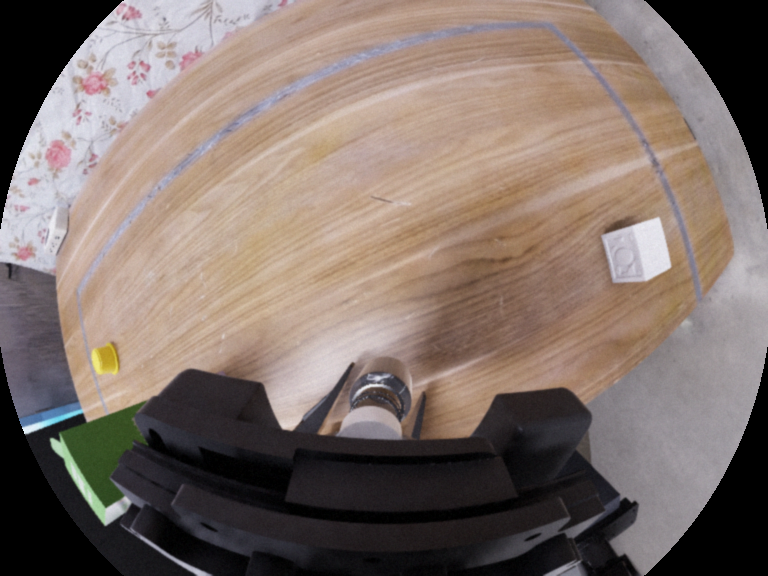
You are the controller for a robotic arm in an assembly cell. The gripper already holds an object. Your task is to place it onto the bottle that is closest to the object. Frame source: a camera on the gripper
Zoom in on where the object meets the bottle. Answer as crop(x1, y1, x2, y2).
crop(330, 370, 430, 470)
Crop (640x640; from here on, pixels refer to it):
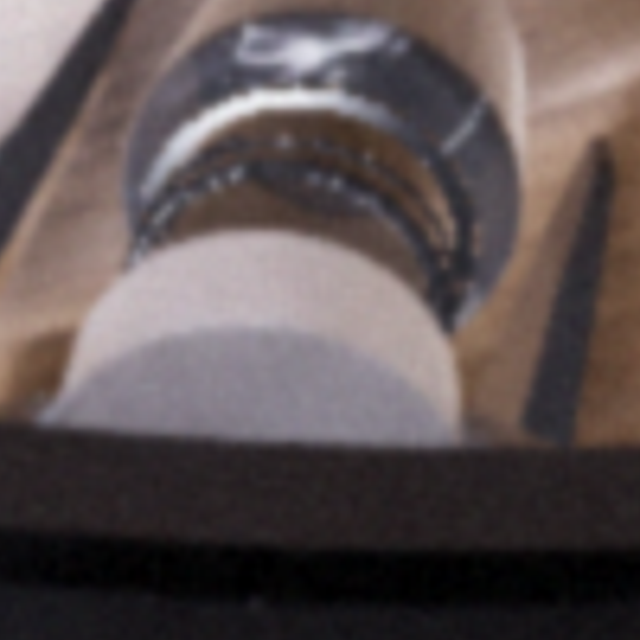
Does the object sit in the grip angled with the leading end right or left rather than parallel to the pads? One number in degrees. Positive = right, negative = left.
3
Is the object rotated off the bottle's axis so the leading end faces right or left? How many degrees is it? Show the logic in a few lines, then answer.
Leading end at (263, 398)
10 mm back along its center line: (257, 451)
If it were straight, that would be at (247, 450)
The difference has a component of 10.4 px right
At about 11.06 px/mm, that's 10.4 / 11.06 = 0.9 mm
Its rear end leans asin(0.9 / 10) = 5° that way, so its leading end points left
=> 5° left
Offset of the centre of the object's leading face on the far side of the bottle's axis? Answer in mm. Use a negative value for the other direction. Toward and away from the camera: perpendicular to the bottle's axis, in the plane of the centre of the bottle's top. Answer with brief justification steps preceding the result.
Leading end at (263, 398), bottle at (283, 312)
Gap along the axis ≈ 7.4 mm
Pushed straight on, it lands at (273, 363)
Its miss has a component of 51.1 px away from the camera
Scale that way ≈ 8.49 px/mm
Offset = 51.1 / 8.49 = 6.0 mm
=> 6.0
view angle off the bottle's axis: 28°
